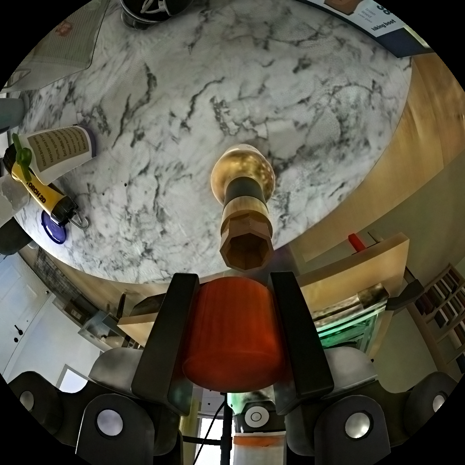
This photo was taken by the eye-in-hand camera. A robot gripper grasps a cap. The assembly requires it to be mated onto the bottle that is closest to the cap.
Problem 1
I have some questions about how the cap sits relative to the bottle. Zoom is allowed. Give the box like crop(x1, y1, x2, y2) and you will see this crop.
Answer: crop(160, 190, 390, 420)
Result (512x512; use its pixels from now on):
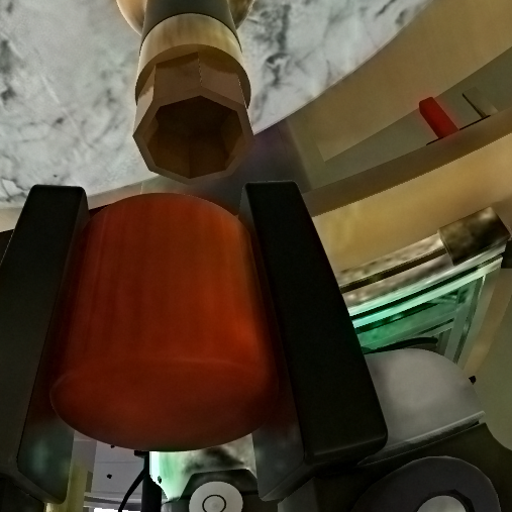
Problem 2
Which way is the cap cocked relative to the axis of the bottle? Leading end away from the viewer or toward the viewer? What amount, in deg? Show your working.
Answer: If it were straight, the cap would be seen about 54° from end-on
It's seen about 44° from end-on
Its back end leans 54 - 44 = 10° toward the viewer, so its leading end points away from the viewer
So: Away, 10 degrees
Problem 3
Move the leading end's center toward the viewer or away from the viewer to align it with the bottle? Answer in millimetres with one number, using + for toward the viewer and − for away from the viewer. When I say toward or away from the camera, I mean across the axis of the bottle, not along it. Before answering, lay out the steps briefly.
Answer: Leading end at (167,264), bottle at (195,140)
Gap along the axis ≈ 18.6 mm
Pushed straight on, it lands at (169,169)
Its miss has a component of 29.0 px away from the viewer
Scale that way ≈ 4.92 px/mm
Offset = 29.0 / 4.92 = 5.9 mm
So: +5.9
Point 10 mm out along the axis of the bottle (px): (198,185)
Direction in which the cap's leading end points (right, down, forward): [0.03, -0.35, 0.94]
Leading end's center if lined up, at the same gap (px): (200,235)
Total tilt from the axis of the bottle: 10 degrees
